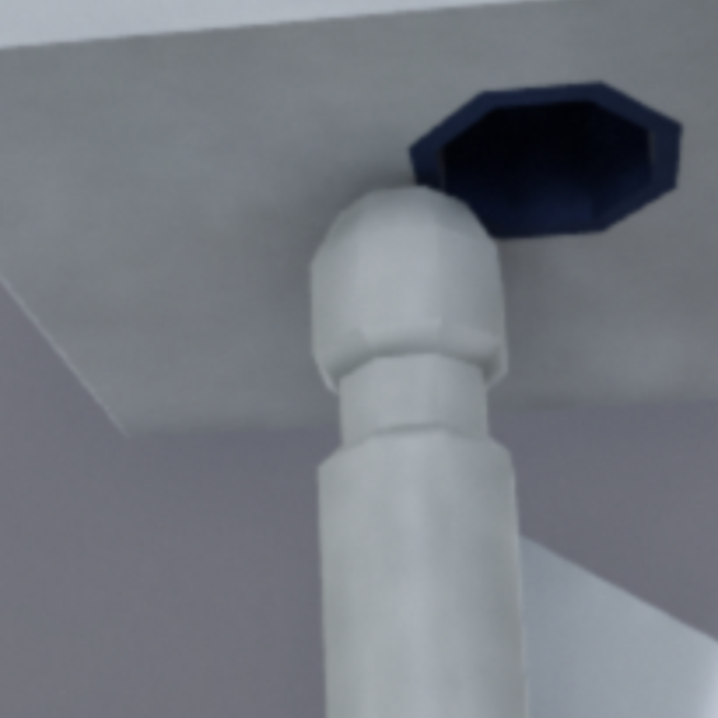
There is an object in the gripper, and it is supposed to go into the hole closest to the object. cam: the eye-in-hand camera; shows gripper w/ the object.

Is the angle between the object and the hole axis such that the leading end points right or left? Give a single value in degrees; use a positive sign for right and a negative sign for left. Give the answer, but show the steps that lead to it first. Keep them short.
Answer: Leading end at [405, 218]
30 mm back along its center line: [427, 661]
If it were straight, that would be at [417, 660]
The difference has a component of 9.5 px right
At about 16.13 px/mm, that's 9.5 / 16.13 = 0.6 mm
Its tail end leans asin(0.6 / 30) = 1° that way, so its leading end points left
=> -1
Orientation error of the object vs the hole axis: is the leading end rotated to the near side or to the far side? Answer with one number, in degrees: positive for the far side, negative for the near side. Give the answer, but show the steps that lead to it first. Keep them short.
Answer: If it were straight, the object would be seen about 60° from end-on
It's seen about 61° from end-on
Its tail end leans 61 - 60 = 1° to the far side, so its leading end points to the near side
=> -1
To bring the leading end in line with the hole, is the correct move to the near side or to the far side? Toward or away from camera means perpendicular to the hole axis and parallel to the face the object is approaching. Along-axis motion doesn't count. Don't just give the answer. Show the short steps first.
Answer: Leading end at [405, 218], hole at [546, 167]
Gap along the axis ≈ 1.7 mm
Pushed straight in, it lands at [404, 195]
Its miss has a component of 20.7 px to the far side
Scale that way ≈ 8.54 px/mm
Offset = 20.7 / 8.54 = 2.4 mm
=> near side
